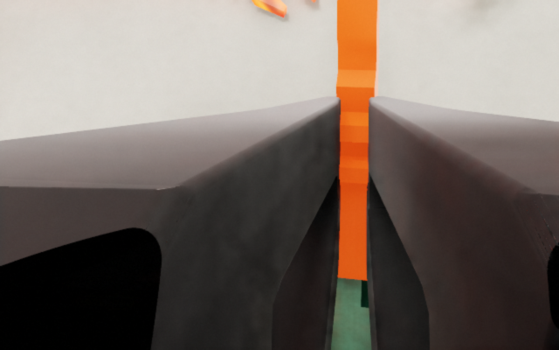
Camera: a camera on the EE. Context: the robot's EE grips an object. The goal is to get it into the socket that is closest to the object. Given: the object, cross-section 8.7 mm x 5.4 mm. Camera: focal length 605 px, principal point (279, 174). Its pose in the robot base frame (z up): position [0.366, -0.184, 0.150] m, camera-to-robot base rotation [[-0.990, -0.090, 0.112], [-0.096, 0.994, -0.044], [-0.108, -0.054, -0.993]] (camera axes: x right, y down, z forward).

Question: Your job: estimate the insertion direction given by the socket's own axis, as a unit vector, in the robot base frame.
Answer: [0.00, 0.88, -0.47]
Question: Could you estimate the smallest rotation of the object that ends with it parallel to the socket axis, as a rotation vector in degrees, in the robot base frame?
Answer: [1, -2, -4]
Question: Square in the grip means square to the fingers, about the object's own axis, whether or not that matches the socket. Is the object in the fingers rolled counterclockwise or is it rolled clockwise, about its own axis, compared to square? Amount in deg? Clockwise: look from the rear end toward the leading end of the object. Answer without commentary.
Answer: 7° clockwise
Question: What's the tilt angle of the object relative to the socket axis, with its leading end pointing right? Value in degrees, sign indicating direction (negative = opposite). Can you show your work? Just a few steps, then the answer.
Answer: Leading end at (354, 276)
30 mm back along its center line: (356, 104)
If it were straight, that would be at (371, 103)
The difference has a component of 15.3 px left
At about 6.94 px/mm, that's 15.3 / 6.94 = 2.2 mm
Its rear end leans asin(2.2 / 30) = 4° that way, so its leading end points right
So: 4
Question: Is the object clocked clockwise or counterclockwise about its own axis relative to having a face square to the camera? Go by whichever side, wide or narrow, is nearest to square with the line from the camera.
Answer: clockwise
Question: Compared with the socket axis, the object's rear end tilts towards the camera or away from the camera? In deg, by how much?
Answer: 1° towards
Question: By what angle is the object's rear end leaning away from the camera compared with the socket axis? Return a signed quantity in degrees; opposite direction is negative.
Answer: -1
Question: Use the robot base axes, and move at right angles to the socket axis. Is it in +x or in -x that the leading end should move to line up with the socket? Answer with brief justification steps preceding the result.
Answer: Move right ≈ 5.5 mm, along [-1.00, 0.03, 0.05]
Move away from the camera ≈ 0.6 mm, along [-0.06, -0.47, -0.88]
x: 5.5 × -1.0 + 0.6 × -0.06 = -5.5 mm
So: -x
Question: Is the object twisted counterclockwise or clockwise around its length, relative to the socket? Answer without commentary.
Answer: clockwise
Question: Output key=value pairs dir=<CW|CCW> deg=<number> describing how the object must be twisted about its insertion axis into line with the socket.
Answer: dir=CCW deg=6
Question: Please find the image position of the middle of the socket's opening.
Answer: (386, 288)
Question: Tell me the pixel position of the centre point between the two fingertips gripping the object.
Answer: (354, 136)
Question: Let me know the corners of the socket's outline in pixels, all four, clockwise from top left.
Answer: (362, 266), (409, 271), (413, 313), (360, 307)
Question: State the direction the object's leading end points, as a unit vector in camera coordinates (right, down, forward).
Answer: [0.04, 0.90, 0.43]
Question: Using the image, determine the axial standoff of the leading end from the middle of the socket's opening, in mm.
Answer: 1.9
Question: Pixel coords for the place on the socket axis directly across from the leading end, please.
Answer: (387, 278)
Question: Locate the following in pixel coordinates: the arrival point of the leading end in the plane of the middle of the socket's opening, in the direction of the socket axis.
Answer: (353, 285)
